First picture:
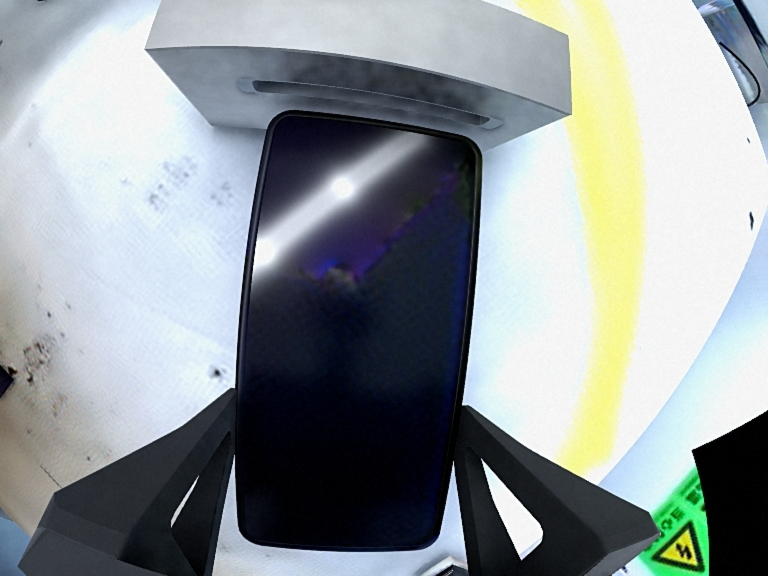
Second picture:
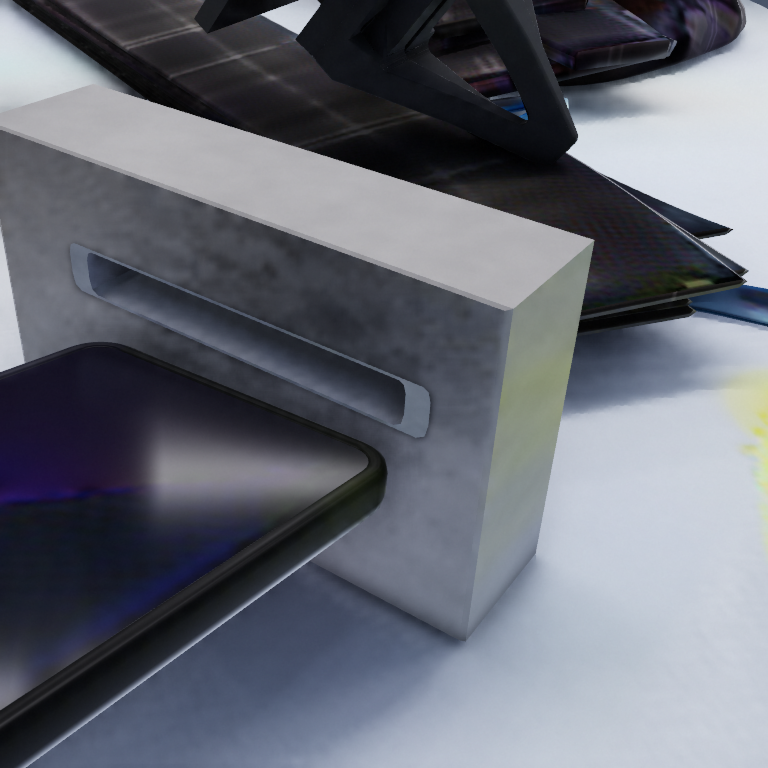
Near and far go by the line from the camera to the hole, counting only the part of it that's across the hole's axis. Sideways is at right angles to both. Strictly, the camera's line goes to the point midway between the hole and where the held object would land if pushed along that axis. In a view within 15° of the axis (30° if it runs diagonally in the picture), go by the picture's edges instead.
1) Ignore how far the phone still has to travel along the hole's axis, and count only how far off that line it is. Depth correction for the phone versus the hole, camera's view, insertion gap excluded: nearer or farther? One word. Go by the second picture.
nearer

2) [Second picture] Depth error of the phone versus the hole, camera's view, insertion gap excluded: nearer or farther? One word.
farther

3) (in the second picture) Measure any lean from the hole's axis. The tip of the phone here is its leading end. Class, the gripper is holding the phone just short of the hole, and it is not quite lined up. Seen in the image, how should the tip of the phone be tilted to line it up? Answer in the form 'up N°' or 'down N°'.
up 7°

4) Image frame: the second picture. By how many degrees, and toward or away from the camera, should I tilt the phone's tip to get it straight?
5 degrees, toward the camera.

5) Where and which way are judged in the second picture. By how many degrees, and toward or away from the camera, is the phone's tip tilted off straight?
5 degrees, away from the camera.

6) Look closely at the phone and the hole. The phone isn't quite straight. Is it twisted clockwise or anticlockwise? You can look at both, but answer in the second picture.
anticlockwise

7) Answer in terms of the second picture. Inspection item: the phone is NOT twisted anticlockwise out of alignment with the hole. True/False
False

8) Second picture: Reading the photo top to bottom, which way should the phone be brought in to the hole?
Toward the top

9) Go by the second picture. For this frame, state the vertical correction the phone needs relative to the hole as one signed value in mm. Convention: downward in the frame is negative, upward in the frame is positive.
+12.9 mm
